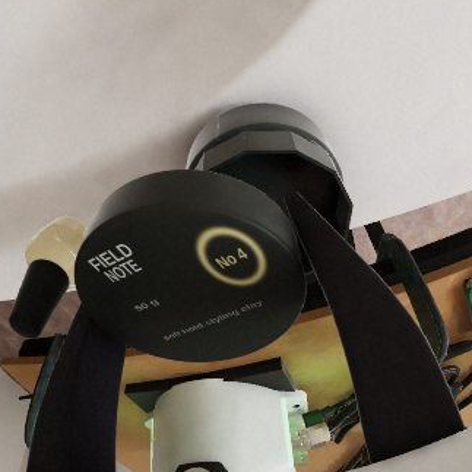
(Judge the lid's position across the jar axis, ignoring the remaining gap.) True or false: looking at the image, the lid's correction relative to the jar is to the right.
True

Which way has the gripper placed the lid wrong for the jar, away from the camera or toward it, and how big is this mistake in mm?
Away from the camera, 1.1 mm.
